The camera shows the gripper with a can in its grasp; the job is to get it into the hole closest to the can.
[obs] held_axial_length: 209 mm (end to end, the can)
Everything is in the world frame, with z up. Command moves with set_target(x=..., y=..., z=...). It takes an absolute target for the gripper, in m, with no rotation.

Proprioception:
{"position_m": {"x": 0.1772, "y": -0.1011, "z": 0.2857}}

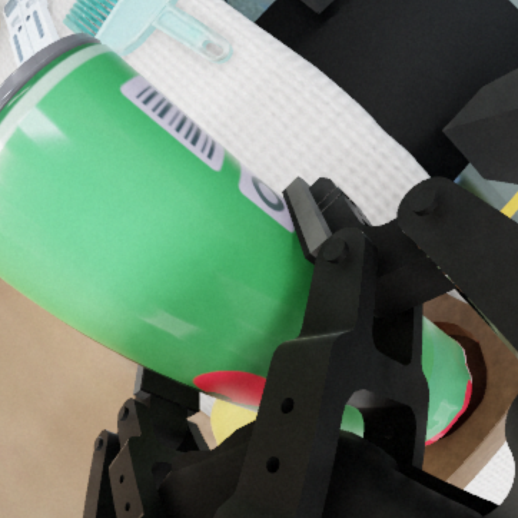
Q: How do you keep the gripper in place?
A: set_target(x=0.1772, y=-0.1011, z=0.2857)
